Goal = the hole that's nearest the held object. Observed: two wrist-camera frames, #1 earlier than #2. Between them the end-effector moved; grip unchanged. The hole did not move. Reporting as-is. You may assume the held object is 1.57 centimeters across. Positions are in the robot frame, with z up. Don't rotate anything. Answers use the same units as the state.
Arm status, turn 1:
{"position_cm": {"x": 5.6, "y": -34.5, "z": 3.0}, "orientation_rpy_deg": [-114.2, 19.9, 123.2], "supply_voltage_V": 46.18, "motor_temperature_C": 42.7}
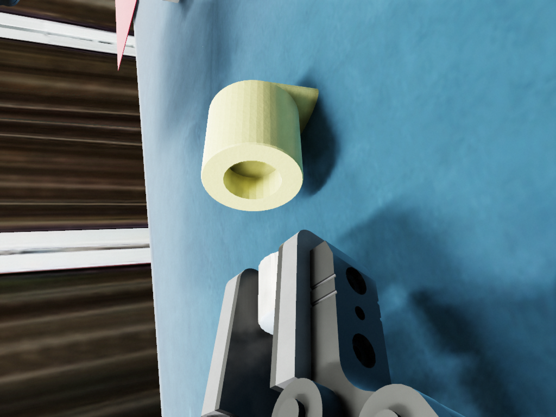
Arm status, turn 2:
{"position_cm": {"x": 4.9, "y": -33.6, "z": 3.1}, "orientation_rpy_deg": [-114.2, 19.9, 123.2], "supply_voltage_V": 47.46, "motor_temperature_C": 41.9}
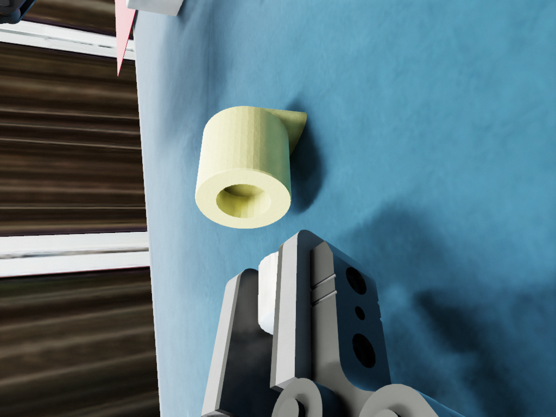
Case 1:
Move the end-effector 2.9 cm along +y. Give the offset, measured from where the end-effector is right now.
{"x": 0.0, "y": 2.9, "z": 0.0}
